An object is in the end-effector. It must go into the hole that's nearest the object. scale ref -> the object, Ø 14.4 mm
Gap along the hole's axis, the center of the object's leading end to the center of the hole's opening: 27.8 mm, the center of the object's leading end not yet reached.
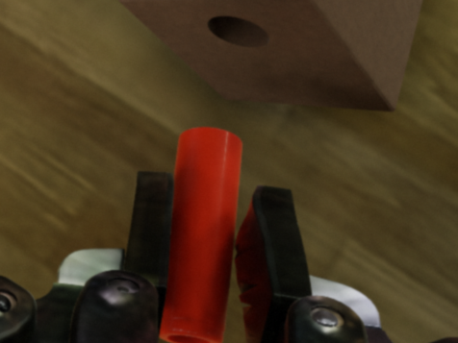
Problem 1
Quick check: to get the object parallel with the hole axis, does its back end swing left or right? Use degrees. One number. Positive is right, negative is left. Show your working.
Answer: Leading end at (210, 141)
30 mm back along its center line: (196, 268)
If it were straight, that would be at (169, 267)
The difference has a component of 25.4 px right
At about 4.75 px/mm, that's 25.4 / 4.75 = 5.3 mm
Its back end leans asin(5.3 / 30) = 10° that way, so its leading end points left
Answer: -10

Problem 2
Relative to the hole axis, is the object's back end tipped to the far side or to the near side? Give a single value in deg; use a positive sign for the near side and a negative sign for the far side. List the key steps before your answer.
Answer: If it were straight, the object would be seen about 74° from end-on
It's seen about 64° from end-on
Its back end leans 74 - 64 = 10° to the near side, so its leading end points to the far side
Answer: 10

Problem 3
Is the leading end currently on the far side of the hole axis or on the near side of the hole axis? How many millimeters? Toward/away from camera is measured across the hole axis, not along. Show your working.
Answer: Leading end at (210, 141), hole at (238, 32)
Gap along the axis ≈ 27.8 mm
Pushed straight in, it lands at (244, 34)
Its miss has a component of 0.2 px to the far side
Scale that way ≈ 1.76 px/mm
Offset = 0.2 / 1.76 = 0.1 mm
Answer: far side, 0.1 mm

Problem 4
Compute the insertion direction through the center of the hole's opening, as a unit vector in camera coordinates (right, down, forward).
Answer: [0.33, -0.90, 0.27]

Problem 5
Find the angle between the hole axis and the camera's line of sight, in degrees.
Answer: 65°

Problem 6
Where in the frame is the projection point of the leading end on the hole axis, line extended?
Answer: (203, 138)
